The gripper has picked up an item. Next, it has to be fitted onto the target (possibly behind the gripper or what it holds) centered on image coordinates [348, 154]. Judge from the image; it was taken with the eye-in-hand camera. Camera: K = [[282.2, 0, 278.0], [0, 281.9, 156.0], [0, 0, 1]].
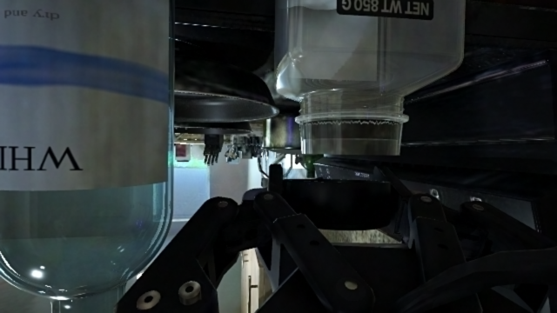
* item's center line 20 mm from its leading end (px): [333, 219]

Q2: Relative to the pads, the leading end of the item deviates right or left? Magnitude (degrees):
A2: 0°
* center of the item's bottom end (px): [333, 180]
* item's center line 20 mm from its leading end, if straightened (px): [333, 218]
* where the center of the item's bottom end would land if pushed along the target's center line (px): [334, 153]
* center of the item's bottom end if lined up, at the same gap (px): [347, 180]

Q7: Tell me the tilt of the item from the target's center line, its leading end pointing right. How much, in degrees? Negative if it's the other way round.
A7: -1

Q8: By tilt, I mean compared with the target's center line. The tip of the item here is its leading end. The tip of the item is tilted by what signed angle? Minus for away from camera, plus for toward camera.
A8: -4°

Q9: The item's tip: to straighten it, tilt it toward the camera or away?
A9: Toward, by 4°.
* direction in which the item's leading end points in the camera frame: [0.02, -1.00, 0.05]

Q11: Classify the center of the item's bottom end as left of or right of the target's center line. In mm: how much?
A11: left, 7.2 mm

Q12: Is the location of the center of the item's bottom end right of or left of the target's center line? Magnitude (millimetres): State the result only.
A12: left, 7.2 mm
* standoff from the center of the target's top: 13.8 mm
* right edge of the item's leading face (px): [389, 181]
